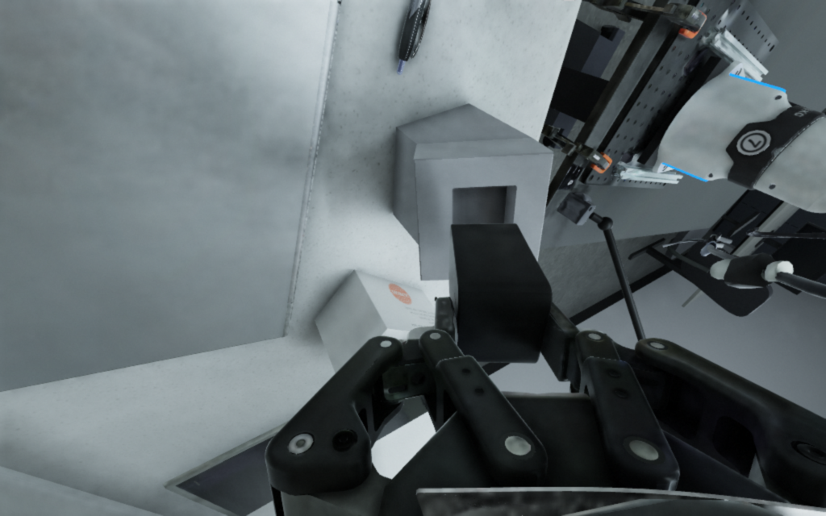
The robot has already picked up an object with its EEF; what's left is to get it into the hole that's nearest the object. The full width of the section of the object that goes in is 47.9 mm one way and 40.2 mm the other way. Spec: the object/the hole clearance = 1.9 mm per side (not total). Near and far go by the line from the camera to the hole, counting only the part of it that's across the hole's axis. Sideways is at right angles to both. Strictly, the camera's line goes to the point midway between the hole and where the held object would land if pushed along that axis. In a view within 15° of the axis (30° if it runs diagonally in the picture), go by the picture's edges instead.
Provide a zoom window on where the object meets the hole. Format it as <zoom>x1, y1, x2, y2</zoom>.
<zoom>360, 100, 630, 370</zoom>
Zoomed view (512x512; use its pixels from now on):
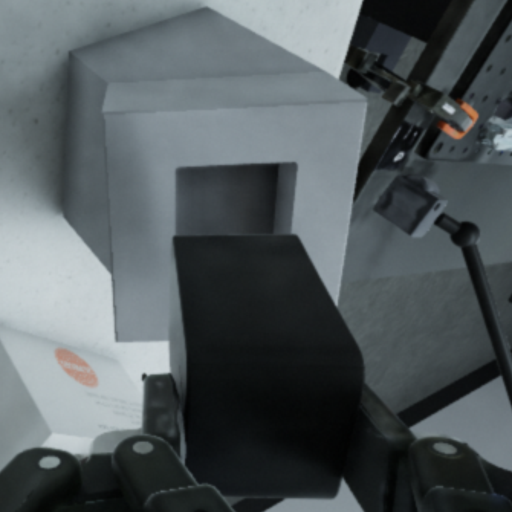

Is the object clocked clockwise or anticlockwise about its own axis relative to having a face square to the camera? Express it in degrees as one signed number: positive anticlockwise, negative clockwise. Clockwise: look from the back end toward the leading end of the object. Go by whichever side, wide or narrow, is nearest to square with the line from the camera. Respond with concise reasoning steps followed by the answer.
Across its leading end, its midline runs from (169, 290) to (285, 290)
Square to the camera, that would run from (171, 304) to (285, 275)
So it's rolled about 16° clockwise
Final answer: -16

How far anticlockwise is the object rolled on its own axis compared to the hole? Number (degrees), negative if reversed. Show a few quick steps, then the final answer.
Across its leading end, its midline runs from (169, 290) to (285, 290)
Matched to the hole, that would run from (169, 291) to (286, 288)
So it's rolled about 2° clockwise
Final answer: -2

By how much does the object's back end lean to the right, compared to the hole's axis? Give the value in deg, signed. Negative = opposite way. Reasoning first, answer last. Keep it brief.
Leading end at (227, 290)
50 mm back along its center line: (249, 378)
If it were straight, that would be at (249, 377)
The difference has a component of 0.4 px to the left
At about 3.68 px/mm, that's 0.4 / 3.68 = 0.1 mm
Its back end leans asin(0.1 / 50) = 0° that way
Final answer: 0

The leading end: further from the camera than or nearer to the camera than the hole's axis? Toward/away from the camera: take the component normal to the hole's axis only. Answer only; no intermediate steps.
Further

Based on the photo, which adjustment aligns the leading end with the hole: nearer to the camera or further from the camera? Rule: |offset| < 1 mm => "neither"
Nearer
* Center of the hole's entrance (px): (233, 230)
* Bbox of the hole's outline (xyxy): [175, 161, 298, 290]
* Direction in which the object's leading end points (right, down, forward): [0.05, -0.50, 0.86]
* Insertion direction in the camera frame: [0.05, -0.50, 0.87]
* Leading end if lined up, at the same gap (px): (245, 266)
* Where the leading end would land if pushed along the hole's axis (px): (217, 252)
